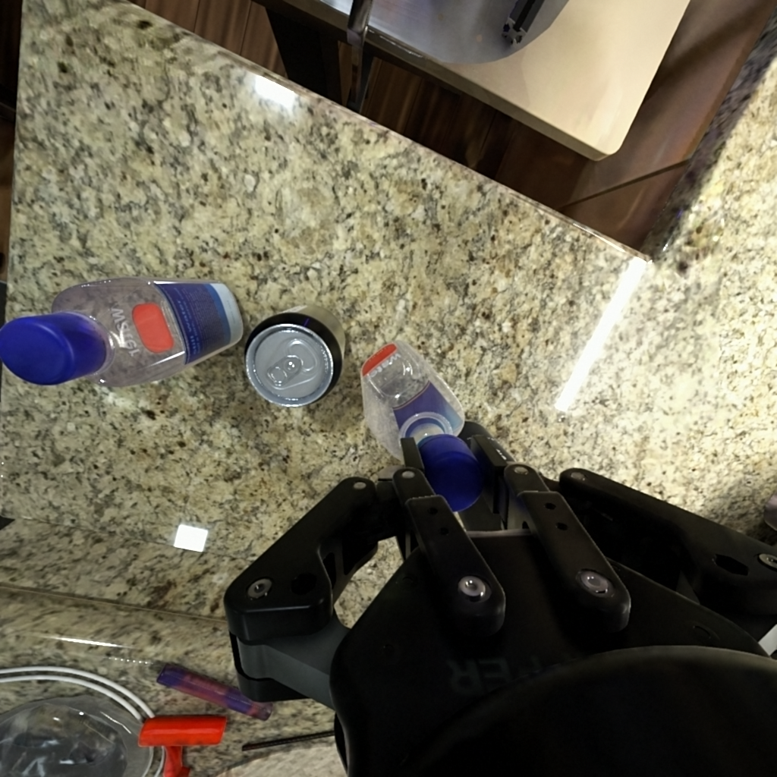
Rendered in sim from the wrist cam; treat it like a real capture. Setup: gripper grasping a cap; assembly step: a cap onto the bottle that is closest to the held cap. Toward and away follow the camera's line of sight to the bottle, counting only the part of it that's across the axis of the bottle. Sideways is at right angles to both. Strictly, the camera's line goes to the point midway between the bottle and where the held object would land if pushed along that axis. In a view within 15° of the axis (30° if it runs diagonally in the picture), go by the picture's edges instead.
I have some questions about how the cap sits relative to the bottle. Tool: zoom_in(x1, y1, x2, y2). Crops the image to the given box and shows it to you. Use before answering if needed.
zoom_in(380, 370, 500, 490)
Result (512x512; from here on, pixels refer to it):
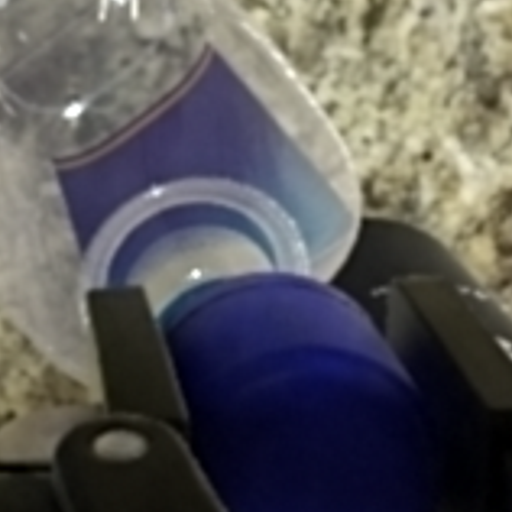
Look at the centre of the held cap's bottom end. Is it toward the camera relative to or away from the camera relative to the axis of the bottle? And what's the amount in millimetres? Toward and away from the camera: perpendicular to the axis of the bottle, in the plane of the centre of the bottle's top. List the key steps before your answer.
Leading end at [263, 391], bottle at [226, 353]
Gap along the axis ≈ 11.8 mm
Pushed straight on, it lands at [238, 343]
Its miss has a component of 3.7 px toward the camera
Scale that way ≈ 6.84 px/mm
Offset = 3.7 / 6.84 = 0.5 mm
Answer: Toward, 0.5 mm
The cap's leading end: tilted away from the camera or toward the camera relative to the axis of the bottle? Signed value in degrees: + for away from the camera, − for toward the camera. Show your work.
If it were straight, the cap would be seen about 34° from end-on
It's seen about 28° from end-on
Its rear end leans 34 - 28 = 6° toward the camera, so its leading end points away from the camera
Answer: 6
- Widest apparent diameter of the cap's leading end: 257 px
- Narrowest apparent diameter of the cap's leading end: 233 px
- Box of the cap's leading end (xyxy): [135, 270, 389, 507]
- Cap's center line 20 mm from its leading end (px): [302, 474]
